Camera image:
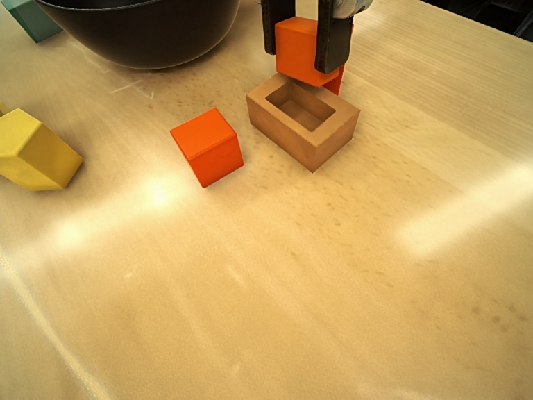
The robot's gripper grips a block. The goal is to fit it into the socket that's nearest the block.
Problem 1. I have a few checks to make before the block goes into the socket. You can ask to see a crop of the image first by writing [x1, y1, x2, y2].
[230, 0, 410, 180]
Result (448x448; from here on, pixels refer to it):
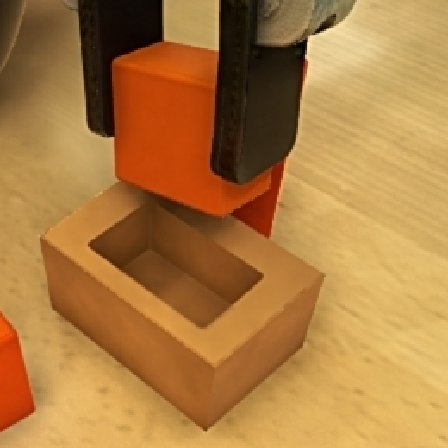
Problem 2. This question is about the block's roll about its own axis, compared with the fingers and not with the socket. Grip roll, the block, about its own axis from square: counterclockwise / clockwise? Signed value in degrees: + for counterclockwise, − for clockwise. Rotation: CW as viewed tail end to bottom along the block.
-1
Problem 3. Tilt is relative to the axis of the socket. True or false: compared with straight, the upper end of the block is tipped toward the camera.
False
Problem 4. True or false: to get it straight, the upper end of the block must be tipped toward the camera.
True
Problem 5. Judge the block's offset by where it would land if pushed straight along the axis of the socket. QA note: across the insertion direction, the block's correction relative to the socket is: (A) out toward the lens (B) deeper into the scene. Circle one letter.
A
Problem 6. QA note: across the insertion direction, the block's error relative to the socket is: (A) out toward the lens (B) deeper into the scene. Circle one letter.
B
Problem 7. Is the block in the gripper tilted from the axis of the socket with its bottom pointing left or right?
Right
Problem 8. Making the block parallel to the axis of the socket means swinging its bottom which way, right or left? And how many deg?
Left, 3 degrees
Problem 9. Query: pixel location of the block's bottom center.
x=190, y=185
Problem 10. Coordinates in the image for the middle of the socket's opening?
x=174, y=260
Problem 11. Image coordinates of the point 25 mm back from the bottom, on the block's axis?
x=191, y=75
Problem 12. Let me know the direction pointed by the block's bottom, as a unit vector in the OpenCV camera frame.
[0.10, 0.67, 0.74]
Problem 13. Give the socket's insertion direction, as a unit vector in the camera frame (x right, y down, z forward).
[0.07, 0.46, 0.89]
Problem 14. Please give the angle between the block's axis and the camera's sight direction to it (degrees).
66 degrees
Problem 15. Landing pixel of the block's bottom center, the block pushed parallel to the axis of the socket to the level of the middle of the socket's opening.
x=188, y=210
